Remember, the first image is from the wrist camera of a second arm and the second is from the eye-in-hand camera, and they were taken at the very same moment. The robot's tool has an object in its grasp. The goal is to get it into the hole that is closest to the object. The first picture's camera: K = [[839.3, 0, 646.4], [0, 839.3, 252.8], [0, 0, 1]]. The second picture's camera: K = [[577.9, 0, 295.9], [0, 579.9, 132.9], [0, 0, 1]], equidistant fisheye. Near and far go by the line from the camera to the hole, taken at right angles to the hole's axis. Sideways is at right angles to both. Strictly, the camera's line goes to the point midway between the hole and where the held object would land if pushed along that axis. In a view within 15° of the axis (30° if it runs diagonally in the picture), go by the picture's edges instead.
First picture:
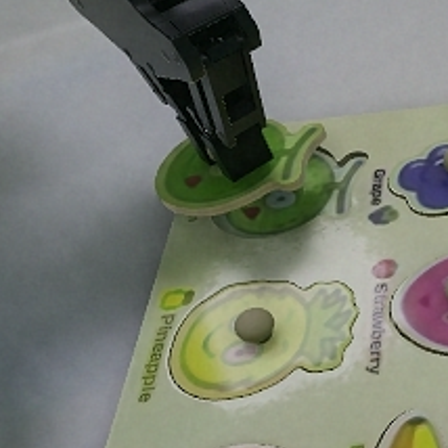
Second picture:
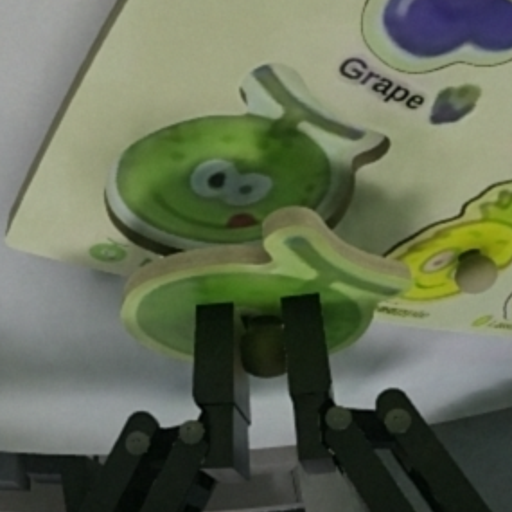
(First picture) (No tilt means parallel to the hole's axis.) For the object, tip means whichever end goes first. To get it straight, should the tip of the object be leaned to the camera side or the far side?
Lean it 5° to the far side.
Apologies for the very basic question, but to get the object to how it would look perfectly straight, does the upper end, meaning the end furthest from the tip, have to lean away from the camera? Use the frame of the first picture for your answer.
No
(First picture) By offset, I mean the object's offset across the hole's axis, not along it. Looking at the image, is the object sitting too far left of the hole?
Yes
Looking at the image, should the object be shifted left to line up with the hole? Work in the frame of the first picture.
No
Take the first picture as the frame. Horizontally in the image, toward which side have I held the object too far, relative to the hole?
The left.
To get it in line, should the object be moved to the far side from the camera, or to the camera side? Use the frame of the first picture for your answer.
To the far side from the camera, 2.7 mm.
